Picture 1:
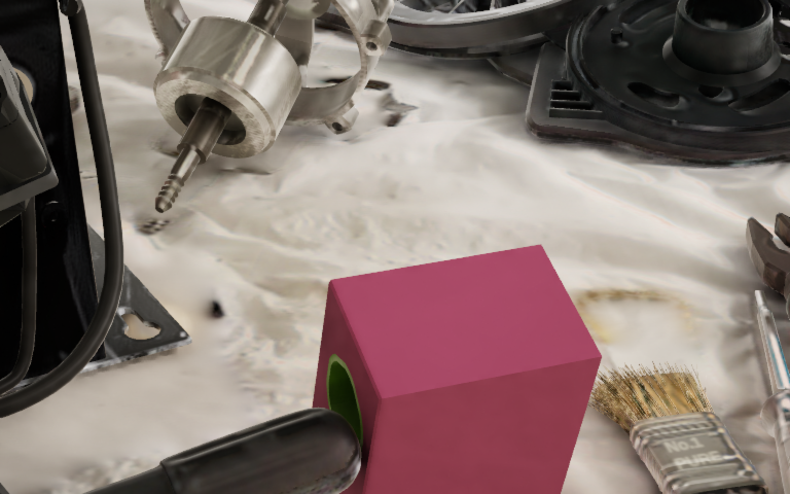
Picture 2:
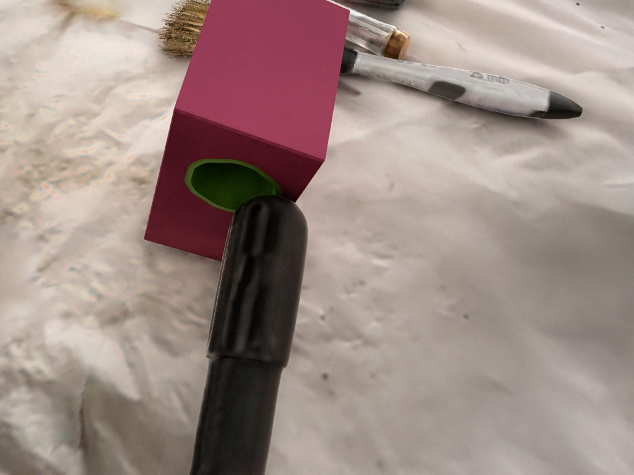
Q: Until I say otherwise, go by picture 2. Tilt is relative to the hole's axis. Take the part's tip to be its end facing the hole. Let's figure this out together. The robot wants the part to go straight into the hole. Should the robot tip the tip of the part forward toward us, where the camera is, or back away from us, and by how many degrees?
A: Back away from us, 9 degrees.
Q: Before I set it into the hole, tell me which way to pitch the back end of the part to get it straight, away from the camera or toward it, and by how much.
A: Toward the camera by 9°
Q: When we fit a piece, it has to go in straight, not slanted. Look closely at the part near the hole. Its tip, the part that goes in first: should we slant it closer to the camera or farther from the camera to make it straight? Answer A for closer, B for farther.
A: B
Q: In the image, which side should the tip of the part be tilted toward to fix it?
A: Right
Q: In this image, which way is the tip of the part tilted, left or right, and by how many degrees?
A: Left, 3 degrees
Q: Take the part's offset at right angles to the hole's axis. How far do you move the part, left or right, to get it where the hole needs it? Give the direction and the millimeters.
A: 11.0 mm left
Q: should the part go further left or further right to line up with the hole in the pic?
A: further left
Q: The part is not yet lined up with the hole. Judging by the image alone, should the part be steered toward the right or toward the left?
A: Toward the left
